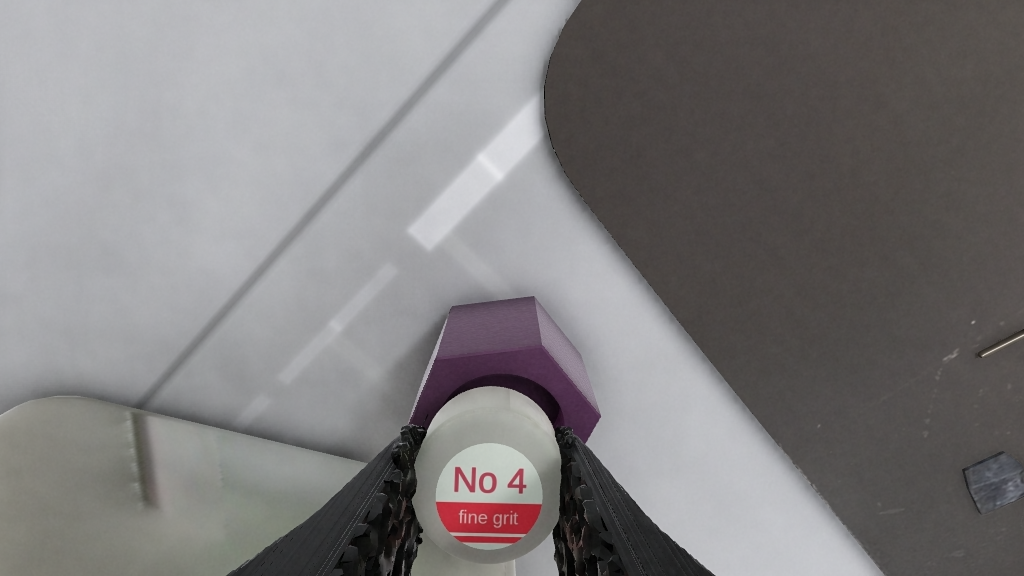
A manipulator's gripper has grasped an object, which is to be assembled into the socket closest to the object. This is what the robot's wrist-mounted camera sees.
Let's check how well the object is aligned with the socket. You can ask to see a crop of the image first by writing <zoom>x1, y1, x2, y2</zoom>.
<zoom>350, 220, 660, 530</zoom>
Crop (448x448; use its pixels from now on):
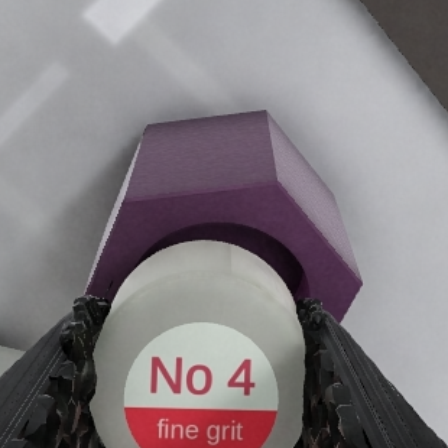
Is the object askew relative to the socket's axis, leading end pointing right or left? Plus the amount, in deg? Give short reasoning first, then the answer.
Leading end at [203, 336]
10 mm back along its center line: [202, 363]
If it were straight, that would be at [201, 385]
The difference has a component of 0.0 px right
At about 7.08 px/mm, that's 0.0 / 7.08 = 0.0 mm
Its back end leans asin(0.0 / 10) = 0° that way
Answer: 0°
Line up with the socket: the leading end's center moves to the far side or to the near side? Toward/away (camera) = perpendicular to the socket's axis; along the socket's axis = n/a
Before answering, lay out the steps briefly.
Leading end at [203, 336], socket at [218, 302]
Gap along the axis ≈ 12.1 mm
Pushed straight in, it lands at [206, 289]
Its miss has a component of 13.3 px to the near side
Scale that way ≈ 4.79 px/mm
Offset = 13.3 / 4.79 = 2.8 mm
Answer: Far side
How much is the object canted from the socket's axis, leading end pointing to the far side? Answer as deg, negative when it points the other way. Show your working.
Leading end at [203, 336]
10 mm back along its center line: [202, 363]
If it were straight, that would be at [201, 385]
The difference has a component of 18.7 px to the near side
At about 5.64 px/mm, that's 18.7 / 5.64 = 3.3 mm
Its back end leans asin(3.3 / 10) = 19° that way, so its leading end points to the far side
Answer: 19
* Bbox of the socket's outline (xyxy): [126, 222, 310, 375]
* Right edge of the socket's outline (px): [310, 305]
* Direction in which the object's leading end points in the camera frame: [-0.02, -0.01, 1.00]
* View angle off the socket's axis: 37°
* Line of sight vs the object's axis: 21°
